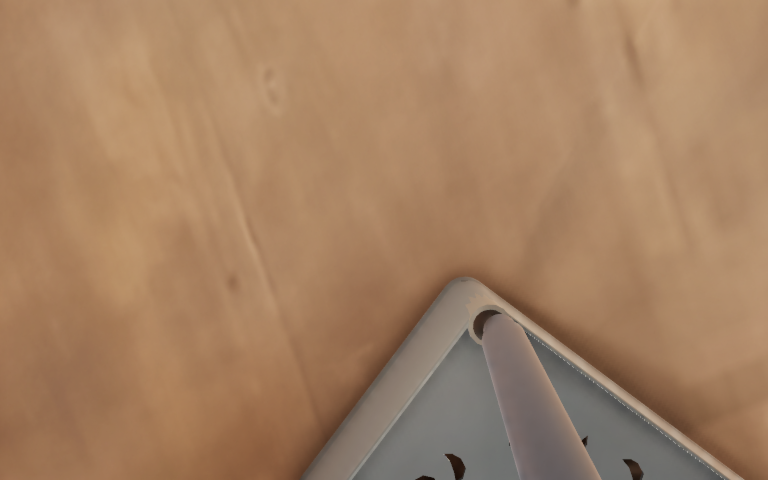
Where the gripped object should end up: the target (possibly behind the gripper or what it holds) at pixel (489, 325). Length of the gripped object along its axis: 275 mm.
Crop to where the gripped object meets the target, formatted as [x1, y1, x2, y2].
[450, 260, 550, 360]
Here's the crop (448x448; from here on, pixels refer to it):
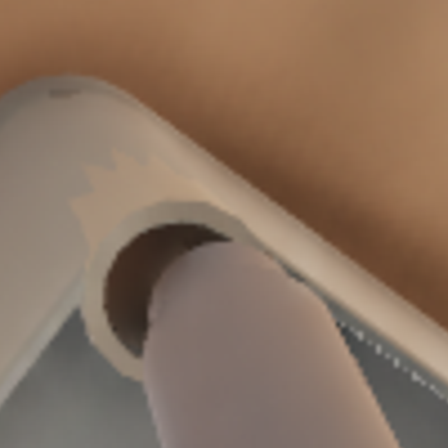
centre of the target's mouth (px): [179, 294]
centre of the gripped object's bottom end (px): [224, 315]
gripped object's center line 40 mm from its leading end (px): [269, 429]
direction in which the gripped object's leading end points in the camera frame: [0.04, -0.11, 0.99]
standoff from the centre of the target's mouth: 6.4 mm
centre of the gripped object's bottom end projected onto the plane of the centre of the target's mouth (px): [208, 299]

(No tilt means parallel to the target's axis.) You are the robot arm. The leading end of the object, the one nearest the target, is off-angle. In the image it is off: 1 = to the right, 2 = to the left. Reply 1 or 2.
1

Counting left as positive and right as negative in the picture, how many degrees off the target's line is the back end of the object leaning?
7°
